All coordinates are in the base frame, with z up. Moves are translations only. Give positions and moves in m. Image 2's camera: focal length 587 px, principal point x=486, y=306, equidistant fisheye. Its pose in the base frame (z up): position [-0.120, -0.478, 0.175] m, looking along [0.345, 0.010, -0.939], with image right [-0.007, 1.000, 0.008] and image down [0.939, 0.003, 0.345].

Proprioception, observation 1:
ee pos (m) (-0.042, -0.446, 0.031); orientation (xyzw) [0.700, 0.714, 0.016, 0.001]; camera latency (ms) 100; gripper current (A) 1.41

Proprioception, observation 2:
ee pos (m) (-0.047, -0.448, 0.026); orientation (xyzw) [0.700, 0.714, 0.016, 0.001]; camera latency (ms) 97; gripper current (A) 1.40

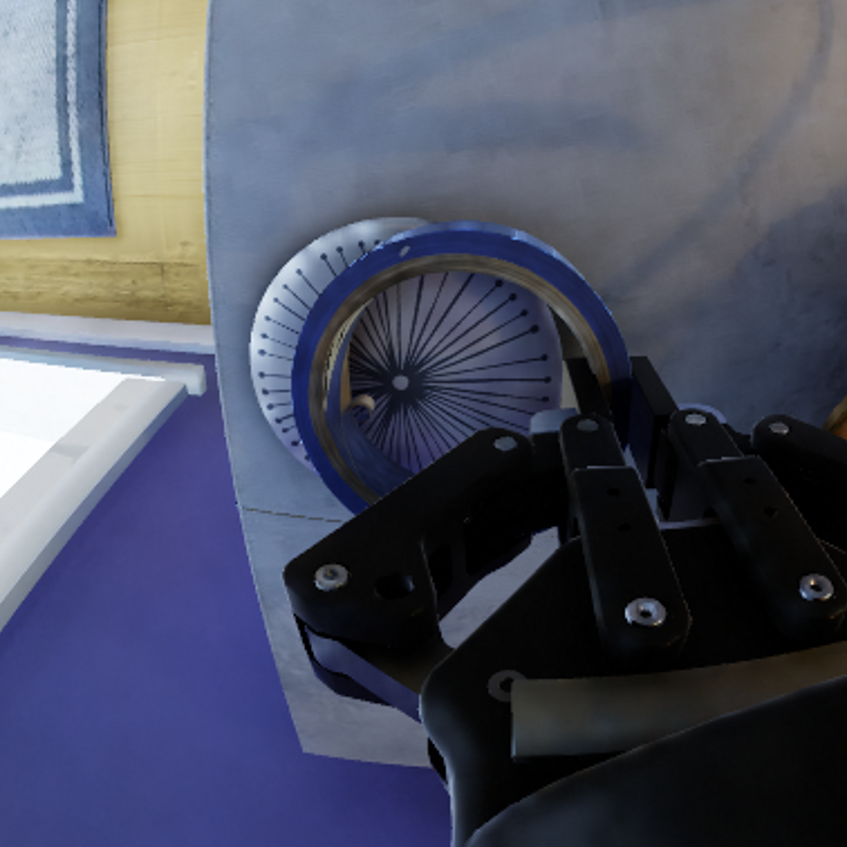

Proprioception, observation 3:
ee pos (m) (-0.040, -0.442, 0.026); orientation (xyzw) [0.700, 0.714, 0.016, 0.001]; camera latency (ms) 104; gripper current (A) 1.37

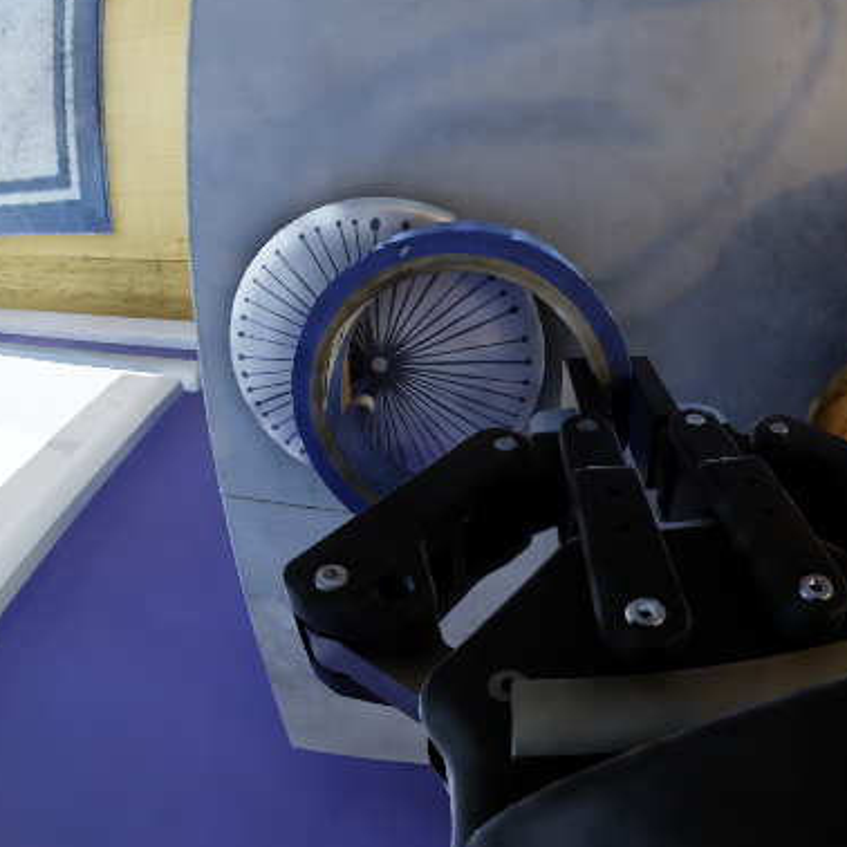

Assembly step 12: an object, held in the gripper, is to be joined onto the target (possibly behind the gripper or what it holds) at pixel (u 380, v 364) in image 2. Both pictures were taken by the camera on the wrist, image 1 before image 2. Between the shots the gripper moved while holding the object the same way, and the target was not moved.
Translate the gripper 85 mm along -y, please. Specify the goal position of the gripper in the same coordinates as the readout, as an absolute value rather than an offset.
(-0.040, -0.527, 0.026)

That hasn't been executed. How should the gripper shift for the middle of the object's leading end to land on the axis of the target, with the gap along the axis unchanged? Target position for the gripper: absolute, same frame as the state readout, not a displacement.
(-0.041, -0.469, 0.026)
